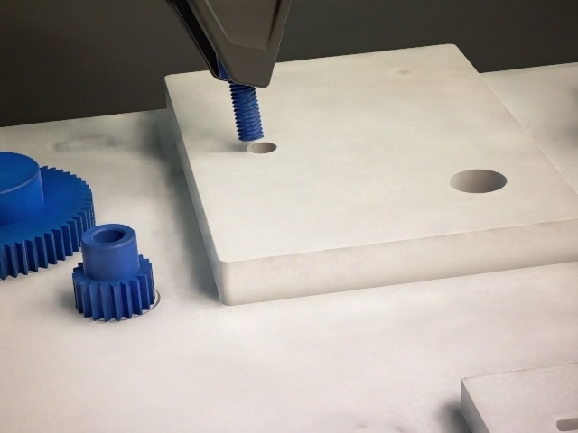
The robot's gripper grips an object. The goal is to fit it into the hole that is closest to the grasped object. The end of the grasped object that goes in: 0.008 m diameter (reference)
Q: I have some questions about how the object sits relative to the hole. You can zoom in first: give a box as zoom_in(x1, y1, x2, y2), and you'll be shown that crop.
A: zoom_in(210, 70, 310, 170)
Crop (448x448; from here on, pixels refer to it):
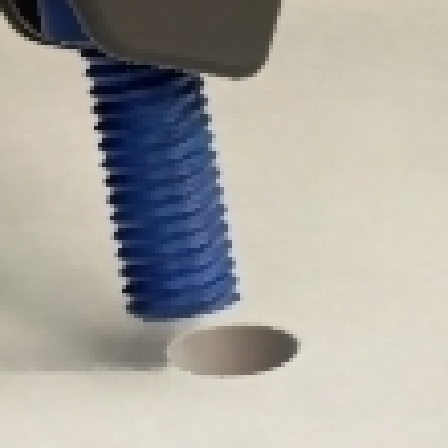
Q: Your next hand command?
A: Tilt the object's back end 6 degrees to the right and 10 degrees toward the viewer, pivoting on its lower end. Shift the object 3.1 mm to the right and 1.1 mm away from the viewer. Then guide it straight in.
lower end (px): (184, 307)
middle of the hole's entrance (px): (232, 349)
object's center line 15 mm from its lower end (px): (147, 95)
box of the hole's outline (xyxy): [167, 324, 297, 374]
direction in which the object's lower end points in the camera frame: [0.16, 0.95, 0.26]
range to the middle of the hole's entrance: 49.5 cm
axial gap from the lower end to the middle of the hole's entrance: 3.8 mm
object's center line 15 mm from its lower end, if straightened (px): (169, 103)
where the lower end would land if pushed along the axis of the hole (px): (187, 358)
